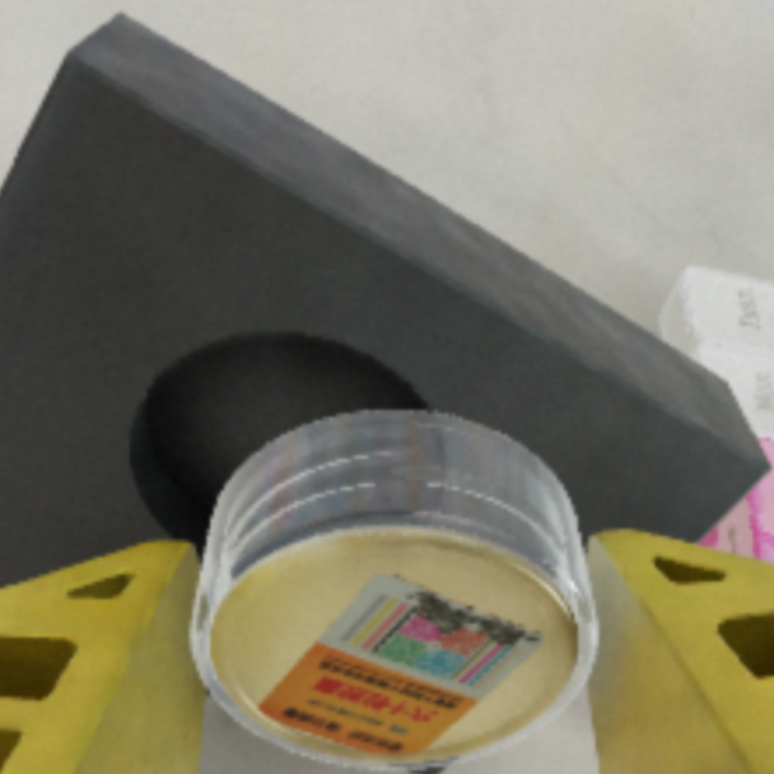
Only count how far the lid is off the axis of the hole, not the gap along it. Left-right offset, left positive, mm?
-12.9 mm
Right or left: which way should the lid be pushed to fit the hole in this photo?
It should be pushed to the left.
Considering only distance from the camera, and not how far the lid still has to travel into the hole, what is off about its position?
It is too close to the camera
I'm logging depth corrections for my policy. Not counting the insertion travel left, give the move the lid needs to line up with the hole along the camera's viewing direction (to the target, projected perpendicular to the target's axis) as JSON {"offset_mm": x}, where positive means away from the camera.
{"offset_mm": 4.5}
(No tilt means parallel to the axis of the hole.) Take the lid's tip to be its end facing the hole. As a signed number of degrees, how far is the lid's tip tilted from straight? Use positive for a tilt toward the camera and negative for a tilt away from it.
+2°
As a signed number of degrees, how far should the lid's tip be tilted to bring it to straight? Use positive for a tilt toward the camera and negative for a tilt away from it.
-2°
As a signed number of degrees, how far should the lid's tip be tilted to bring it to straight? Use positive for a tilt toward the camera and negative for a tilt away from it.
-2°
